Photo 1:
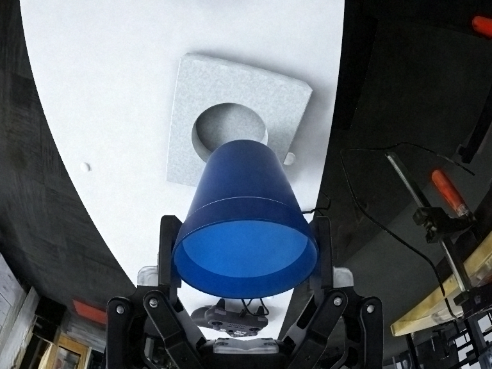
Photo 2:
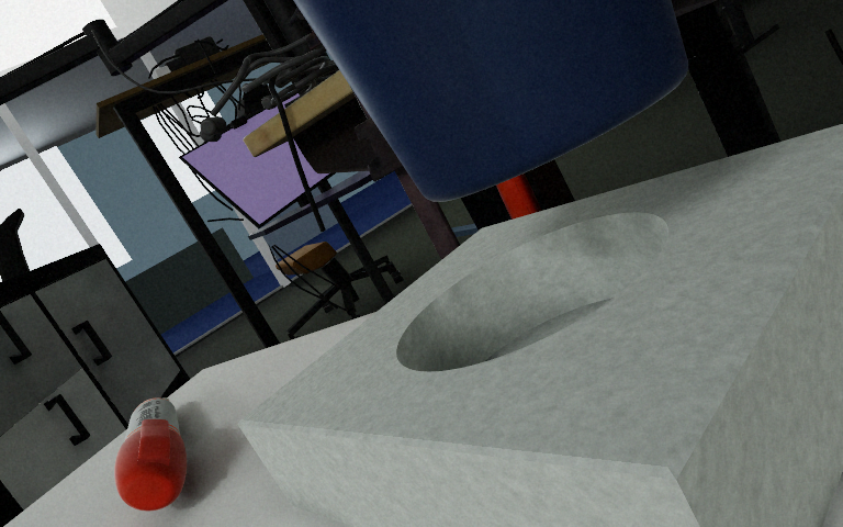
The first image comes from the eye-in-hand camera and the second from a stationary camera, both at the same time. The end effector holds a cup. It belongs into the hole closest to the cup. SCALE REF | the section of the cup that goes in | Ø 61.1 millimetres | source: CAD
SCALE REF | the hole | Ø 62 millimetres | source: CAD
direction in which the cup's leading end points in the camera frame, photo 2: [0.46, 0.86, 0.20]
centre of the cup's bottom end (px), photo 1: (243, 171)
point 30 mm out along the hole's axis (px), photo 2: (457, 159)
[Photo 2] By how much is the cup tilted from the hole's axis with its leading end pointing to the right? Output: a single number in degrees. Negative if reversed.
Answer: -1
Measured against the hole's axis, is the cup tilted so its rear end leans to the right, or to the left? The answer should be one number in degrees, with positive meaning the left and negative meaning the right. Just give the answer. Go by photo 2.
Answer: -1
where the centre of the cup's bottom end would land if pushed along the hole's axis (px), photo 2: (601, 242)
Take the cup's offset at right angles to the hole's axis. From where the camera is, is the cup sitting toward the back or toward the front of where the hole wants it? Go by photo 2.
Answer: back
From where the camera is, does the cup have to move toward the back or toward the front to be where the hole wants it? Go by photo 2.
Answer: front
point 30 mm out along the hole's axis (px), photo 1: (227, 158)
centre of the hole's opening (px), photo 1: (229, 139)
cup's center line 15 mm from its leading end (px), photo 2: (519, 72)
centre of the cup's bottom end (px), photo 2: (551, 140)
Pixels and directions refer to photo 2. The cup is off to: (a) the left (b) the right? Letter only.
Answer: b
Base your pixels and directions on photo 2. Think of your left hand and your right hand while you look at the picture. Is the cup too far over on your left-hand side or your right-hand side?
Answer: It's too far over on the right-hand side.
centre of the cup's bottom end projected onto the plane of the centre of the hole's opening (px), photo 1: (243, 154)
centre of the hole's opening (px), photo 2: (523, 284)
